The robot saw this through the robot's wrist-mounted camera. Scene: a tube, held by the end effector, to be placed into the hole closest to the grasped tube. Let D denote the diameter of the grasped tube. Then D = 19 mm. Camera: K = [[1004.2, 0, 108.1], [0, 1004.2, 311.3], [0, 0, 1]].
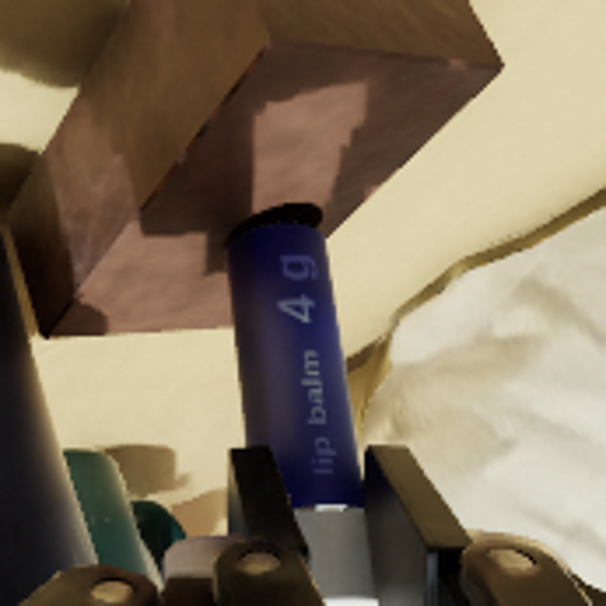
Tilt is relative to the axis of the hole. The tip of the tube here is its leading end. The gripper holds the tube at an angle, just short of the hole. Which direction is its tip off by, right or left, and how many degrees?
Right, 13 degrees

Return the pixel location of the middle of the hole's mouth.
(272, 232)

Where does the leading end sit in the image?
(275, 245)

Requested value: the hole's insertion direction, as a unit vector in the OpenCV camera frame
[-0.28, -0.87, 0.41]

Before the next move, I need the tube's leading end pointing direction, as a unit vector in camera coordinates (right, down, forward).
[-0.05, -0.91, 0.40]

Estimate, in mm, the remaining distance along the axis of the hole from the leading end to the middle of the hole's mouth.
2.9 mm

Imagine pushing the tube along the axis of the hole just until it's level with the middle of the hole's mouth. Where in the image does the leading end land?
(269, 232)

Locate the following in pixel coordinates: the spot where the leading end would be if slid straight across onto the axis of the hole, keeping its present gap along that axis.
(277, 244)

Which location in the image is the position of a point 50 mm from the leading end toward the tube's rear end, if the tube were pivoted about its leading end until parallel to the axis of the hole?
(377, 493)

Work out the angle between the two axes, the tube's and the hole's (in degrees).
14°
